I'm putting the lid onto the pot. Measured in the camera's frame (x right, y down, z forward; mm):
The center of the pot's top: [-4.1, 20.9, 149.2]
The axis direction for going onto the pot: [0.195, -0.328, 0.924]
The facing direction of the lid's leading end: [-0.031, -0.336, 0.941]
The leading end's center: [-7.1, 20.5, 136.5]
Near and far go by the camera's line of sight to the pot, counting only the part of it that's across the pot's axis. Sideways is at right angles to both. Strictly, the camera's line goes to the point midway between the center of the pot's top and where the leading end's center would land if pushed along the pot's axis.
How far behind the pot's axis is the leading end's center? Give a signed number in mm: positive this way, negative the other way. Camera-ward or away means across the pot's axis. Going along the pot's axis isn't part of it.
-4
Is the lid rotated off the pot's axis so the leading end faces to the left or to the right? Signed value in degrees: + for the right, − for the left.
-12
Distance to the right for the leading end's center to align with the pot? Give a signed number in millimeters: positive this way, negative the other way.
2
